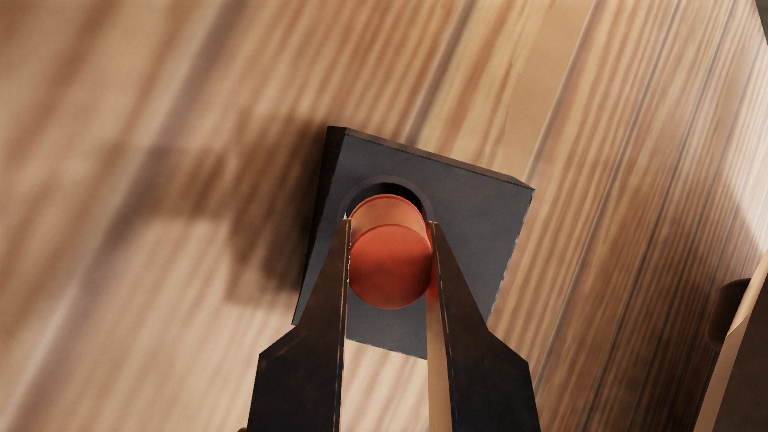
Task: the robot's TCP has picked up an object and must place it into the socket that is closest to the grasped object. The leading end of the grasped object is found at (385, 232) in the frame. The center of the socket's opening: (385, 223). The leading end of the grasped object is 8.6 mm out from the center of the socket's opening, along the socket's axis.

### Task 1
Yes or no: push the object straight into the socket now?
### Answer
Yes. It's lined up and straight, so push it straight in.
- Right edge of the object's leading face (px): (425, 232)
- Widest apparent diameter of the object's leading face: 79 px
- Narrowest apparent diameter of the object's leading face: 75 px
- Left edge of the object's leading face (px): (346, 232)
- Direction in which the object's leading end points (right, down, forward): [-0.03, -0.24, 0.97]
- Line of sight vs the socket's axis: 13.4°
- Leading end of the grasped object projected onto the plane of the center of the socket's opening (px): (384, 223)
